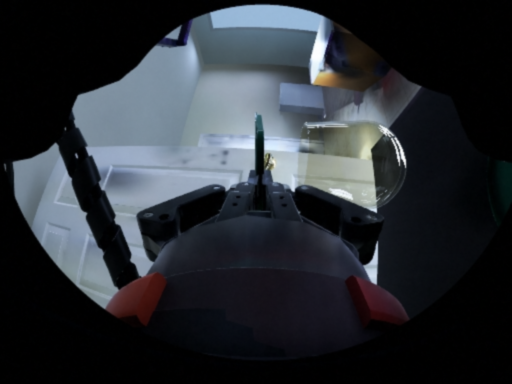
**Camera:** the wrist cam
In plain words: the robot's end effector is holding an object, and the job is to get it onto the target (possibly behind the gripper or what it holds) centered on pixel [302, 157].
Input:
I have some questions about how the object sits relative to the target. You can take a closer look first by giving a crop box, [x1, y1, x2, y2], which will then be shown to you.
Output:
[190, 70, 380, 260]
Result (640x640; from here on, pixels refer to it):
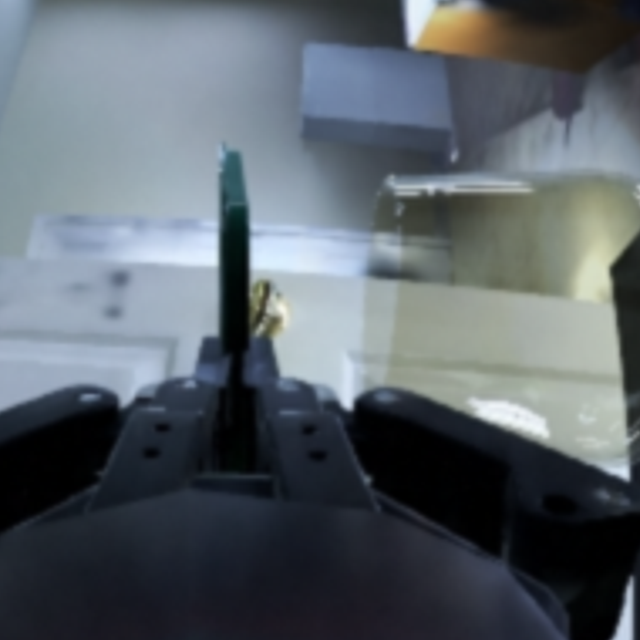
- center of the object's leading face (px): [242, 318]
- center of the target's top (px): [378, 294]
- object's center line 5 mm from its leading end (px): [225, 318]
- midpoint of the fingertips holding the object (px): [237, 375]
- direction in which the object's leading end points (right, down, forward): [1.00, -0.01, 0.01]
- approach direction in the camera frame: [1.00, 0.07, -0.05]
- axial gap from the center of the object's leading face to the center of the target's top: 39.1 mm
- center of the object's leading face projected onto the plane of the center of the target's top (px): [379, 328]
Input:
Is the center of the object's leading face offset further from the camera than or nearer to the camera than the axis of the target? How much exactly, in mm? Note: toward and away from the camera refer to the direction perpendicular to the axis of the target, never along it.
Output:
Hard to tell from this view: somewhere between 12.0 mm nearer and 17.0 mm further. A closer look or another angle would help.
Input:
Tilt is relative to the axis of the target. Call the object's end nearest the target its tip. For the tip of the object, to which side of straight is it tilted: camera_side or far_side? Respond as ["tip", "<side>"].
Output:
["tip", "far_side"]
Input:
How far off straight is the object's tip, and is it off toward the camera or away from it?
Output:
4°, away from the camera
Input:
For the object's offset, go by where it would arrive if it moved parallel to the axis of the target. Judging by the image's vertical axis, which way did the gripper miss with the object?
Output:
Down
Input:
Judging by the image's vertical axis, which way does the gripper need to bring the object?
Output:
Up
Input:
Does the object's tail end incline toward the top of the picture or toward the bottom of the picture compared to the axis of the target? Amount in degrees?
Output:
4 deg down
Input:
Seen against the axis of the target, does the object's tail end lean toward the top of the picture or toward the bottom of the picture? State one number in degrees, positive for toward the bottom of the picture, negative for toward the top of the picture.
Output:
+4
